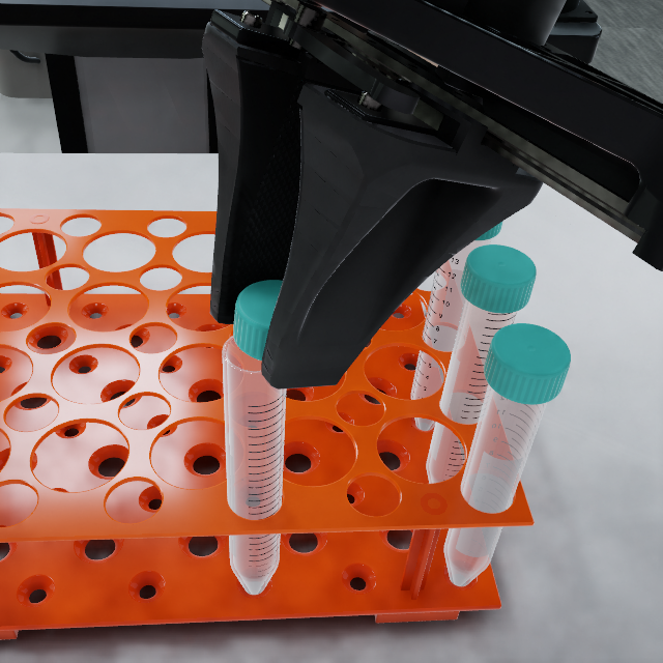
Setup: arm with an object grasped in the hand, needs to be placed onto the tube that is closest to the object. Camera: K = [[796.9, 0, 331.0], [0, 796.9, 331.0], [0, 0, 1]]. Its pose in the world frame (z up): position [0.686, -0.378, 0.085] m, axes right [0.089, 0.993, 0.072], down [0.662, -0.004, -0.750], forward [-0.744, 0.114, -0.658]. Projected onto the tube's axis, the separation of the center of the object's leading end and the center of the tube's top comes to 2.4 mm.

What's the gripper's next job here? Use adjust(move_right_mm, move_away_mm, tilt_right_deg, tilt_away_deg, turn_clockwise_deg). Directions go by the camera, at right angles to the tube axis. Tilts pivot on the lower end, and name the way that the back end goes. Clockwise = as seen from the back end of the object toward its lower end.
adjust(-5.0, -3.2, -3, -2, 0)

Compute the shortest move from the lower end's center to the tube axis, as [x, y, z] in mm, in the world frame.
[3.0, -5.1, 0.0]

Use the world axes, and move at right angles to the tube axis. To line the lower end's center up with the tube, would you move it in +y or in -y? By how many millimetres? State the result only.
-y, 5.1 mm

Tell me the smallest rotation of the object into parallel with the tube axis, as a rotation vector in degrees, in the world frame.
[3, 2, 0]
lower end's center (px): [275, 336]
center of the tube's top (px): [255, 351]
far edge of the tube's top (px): [255, 329]
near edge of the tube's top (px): [254, 374]
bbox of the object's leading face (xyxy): [233, 310, 316, 364]
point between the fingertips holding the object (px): [267, 350]
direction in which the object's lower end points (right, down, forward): [-0.13, 0.77, 0.62]
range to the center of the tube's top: 20.4 cm
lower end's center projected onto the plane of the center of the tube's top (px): [274, 343]
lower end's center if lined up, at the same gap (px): [255, 344]
